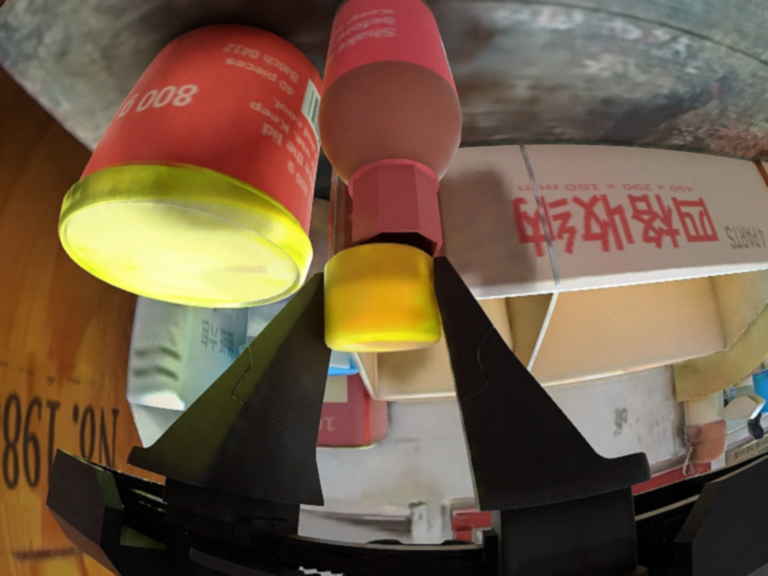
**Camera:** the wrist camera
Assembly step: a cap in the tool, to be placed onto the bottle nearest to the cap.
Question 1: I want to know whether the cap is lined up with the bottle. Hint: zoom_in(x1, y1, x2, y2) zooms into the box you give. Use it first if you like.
zoom_in(270, 150, 480, 360)
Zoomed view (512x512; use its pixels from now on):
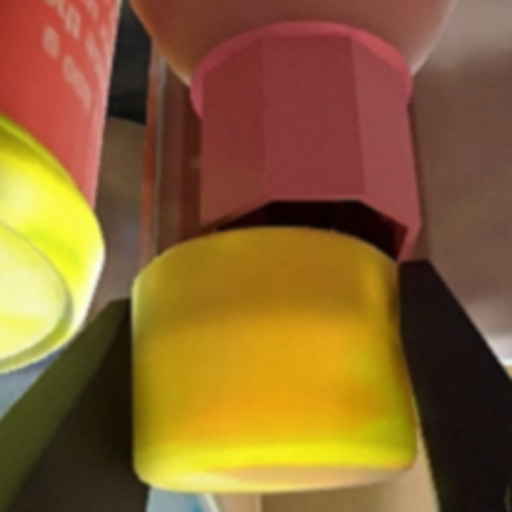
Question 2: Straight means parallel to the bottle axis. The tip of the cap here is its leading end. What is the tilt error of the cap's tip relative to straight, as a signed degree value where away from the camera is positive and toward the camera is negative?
-3°
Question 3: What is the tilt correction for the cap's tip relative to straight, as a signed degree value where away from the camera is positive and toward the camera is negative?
+3°
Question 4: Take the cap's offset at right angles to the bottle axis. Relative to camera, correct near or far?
Near
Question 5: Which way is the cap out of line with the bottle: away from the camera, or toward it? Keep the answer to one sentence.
It is out of line away from the camera.
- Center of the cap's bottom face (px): (267, 273)
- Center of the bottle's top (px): (309, 246)
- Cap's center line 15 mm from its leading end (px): (272, 388)
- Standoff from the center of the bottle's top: 2.4 mm
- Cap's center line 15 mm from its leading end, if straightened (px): (270, 386)
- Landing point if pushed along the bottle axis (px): (267, 256)
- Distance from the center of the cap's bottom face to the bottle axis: 6.0 mm
